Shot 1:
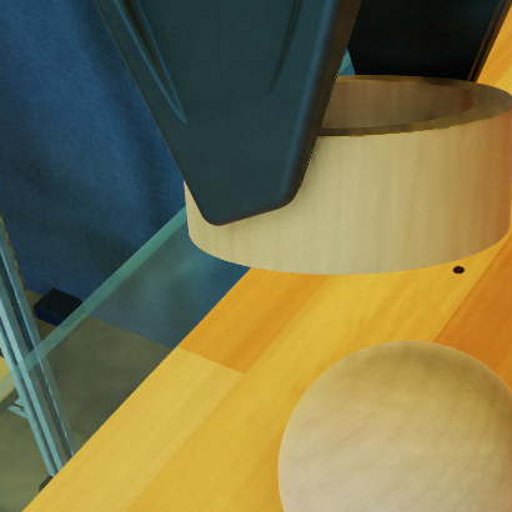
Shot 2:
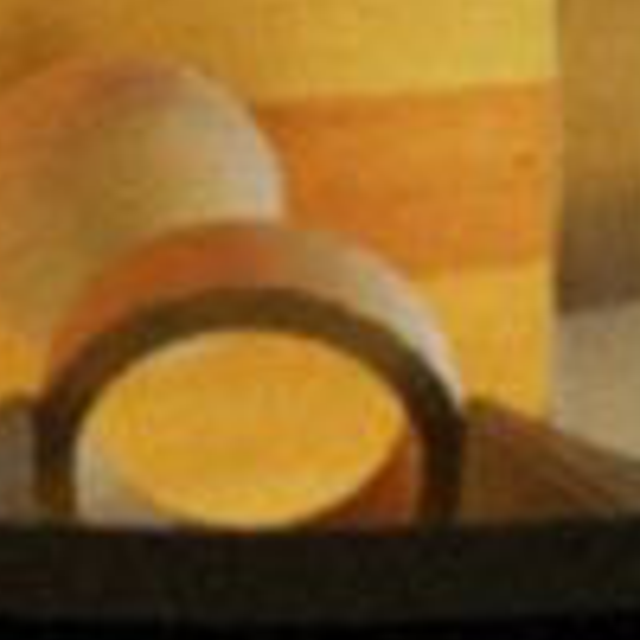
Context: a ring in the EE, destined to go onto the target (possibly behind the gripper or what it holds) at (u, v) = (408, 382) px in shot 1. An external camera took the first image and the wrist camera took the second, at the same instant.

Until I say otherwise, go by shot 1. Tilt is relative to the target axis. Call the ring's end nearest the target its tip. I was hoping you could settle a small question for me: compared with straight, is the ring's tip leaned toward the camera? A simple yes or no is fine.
Yes

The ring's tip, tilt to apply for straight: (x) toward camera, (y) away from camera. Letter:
y

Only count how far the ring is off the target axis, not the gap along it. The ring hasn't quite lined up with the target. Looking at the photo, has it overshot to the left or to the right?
It has overshot to the left.

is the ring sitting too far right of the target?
no

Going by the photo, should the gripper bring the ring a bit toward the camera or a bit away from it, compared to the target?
A bit toward the camera, 4.1 mm.

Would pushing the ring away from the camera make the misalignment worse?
Yes

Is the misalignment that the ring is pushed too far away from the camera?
Yes
